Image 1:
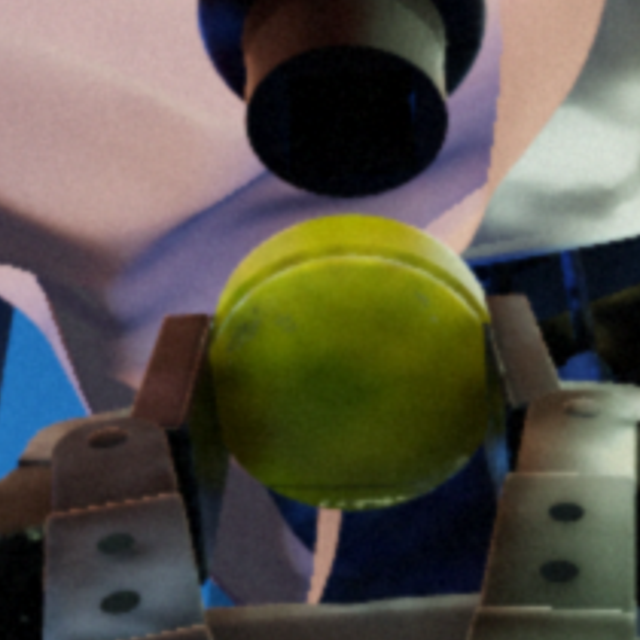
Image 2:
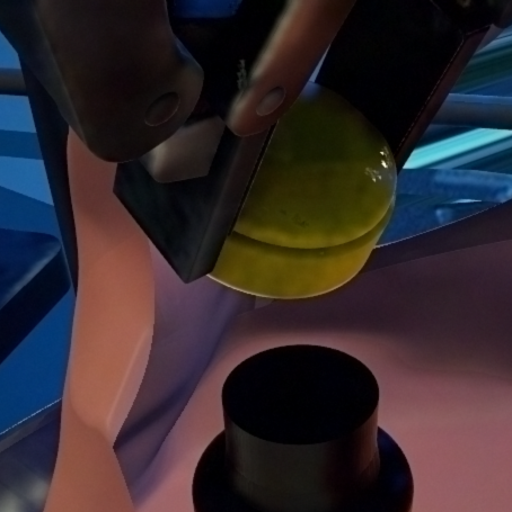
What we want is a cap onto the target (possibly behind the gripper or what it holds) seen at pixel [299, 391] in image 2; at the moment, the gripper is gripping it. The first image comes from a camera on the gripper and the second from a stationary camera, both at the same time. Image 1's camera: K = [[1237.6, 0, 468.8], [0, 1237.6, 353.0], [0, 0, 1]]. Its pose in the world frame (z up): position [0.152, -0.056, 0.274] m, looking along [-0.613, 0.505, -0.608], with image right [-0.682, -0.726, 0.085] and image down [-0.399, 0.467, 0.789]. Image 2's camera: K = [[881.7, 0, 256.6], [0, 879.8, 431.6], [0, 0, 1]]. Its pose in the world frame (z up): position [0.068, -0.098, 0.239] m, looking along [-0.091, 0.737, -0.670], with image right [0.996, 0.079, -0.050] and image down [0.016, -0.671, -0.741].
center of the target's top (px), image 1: (347, 126)
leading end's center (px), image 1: (354, 343)
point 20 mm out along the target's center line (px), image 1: (351, 218)
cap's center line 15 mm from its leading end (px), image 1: (353, 397)
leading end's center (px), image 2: (266, 210)
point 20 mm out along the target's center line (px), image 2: (298, 308)
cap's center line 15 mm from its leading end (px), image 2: (287, 145)
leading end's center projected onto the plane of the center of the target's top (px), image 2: (274, 372)
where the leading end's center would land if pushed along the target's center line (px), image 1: (347, 164)
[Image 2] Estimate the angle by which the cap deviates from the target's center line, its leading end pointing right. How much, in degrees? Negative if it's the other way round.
-15.2
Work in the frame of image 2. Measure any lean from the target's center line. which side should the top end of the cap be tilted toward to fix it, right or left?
left
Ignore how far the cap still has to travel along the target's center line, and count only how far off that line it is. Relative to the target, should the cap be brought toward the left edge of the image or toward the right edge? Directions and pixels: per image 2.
It should be brought toward the right edge.
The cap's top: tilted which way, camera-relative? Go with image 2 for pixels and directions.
Toward the camera.
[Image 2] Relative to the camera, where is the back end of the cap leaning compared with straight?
Toward the camera
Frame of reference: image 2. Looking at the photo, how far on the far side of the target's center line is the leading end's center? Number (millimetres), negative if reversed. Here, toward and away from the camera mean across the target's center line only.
7
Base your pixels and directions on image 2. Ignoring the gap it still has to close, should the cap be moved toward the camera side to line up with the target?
Yes
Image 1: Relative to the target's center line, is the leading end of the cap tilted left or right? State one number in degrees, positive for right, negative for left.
1.1
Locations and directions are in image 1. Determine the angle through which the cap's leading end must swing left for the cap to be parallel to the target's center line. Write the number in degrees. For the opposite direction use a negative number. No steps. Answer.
1.1
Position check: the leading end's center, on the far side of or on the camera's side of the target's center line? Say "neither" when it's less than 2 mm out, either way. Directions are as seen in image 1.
far side
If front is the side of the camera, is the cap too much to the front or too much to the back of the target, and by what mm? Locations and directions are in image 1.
Too much to the back, 8 mm.
